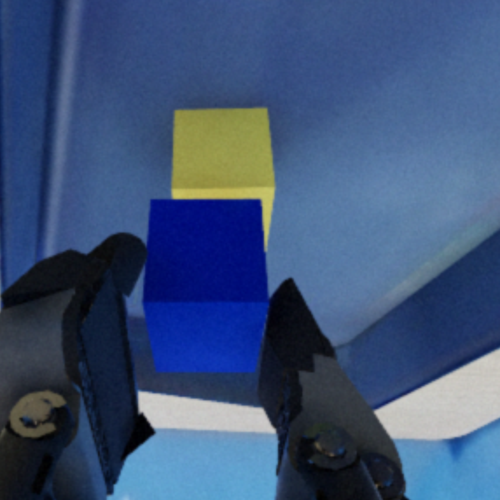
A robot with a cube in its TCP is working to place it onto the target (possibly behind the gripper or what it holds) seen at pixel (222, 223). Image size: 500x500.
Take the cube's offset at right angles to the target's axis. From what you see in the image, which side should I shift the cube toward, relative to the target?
The right
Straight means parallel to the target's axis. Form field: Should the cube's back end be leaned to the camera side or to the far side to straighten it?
The back end should be leaned 1.6° to the far side.
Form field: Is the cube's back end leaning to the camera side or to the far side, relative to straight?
The back end leans 1.6° to the camera side.
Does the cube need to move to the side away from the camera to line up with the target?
Yes
